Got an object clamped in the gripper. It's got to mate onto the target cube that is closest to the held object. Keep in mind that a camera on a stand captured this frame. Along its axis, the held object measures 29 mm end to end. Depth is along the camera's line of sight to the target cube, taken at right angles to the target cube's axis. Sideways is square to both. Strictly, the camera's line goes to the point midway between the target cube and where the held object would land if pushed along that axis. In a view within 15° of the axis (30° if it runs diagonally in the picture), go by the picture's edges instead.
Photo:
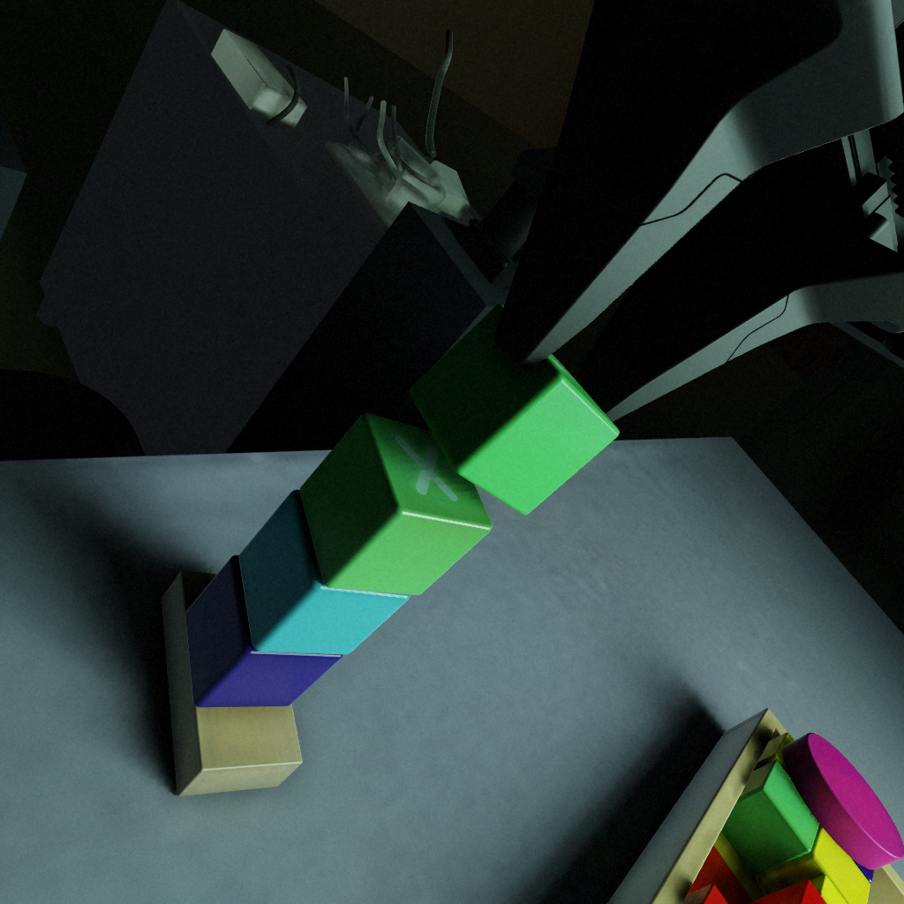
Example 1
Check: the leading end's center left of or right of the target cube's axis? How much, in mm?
right, 3.5 mm
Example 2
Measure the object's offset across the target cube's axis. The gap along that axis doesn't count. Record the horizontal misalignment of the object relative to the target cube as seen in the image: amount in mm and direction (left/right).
3.5 mm right
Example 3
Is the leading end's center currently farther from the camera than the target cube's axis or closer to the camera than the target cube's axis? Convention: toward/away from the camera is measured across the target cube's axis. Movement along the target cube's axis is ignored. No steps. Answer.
farther
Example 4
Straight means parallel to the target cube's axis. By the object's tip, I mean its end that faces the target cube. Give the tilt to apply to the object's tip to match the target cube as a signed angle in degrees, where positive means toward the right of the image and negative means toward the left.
+3°
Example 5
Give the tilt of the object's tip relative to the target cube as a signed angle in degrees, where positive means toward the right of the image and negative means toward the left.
-3°
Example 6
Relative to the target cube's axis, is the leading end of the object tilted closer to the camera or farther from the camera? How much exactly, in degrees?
closer, 15°
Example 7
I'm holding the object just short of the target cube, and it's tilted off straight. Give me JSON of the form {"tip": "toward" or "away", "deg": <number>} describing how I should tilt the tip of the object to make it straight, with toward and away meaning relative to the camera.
{"tip": "away", "deg": 15}
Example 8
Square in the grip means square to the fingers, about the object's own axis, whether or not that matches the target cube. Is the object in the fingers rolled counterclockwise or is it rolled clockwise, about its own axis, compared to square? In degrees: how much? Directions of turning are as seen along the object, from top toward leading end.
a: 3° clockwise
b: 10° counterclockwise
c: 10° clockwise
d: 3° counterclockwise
a
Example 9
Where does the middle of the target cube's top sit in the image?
[430, 469]
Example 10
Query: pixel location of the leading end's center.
[466, 454]
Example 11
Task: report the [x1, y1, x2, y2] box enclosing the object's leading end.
[404, 389, 526, 519]
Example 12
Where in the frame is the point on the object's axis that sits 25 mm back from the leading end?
[546, 380]
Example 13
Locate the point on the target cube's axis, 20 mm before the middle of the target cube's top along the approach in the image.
[486, 411]
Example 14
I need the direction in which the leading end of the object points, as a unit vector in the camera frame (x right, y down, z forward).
[-0.72, 0.66, 0.23]
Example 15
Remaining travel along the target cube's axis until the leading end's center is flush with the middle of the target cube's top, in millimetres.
6.0 mm
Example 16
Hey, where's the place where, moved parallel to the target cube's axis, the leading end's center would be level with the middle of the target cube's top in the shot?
[450, 470]
